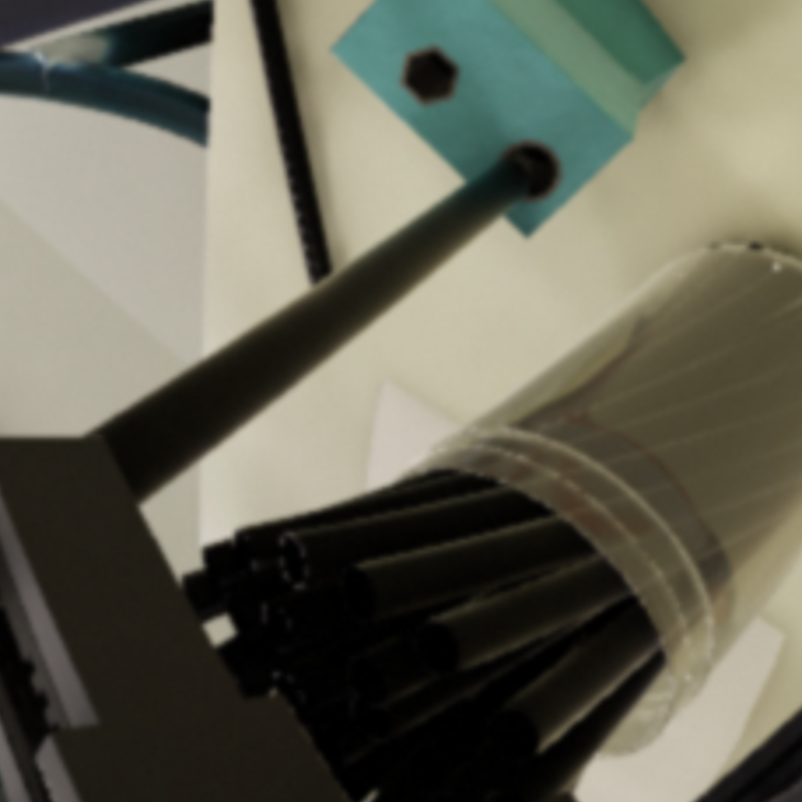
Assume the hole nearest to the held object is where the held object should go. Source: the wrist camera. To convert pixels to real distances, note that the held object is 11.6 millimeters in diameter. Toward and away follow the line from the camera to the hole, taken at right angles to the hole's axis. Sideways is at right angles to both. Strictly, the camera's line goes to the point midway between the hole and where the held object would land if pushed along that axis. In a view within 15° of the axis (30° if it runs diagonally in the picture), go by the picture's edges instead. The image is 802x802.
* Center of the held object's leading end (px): [507, 181]
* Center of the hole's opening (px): [529, 171]
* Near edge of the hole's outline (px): [540, 147]
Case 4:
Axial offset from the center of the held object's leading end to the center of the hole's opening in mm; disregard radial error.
Can't tell exactly at this size: roughly 0 to 26 mm. A closer look would help.
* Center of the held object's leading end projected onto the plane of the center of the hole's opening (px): [509, 177]
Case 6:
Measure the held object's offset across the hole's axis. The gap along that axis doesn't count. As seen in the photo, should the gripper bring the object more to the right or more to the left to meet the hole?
It should bring it more to the right.
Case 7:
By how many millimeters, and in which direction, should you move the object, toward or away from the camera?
3.7 mm toward the camera
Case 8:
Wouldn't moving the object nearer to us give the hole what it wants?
Yes
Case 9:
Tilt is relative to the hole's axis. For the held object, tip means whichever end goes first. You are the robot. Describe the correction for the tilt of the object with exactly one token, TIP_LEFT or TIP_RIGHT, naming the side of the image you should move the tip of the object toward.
TIP_LEFT
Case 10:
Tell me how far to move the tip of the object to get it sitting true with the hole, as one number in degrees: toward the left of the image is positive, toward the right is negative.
10°
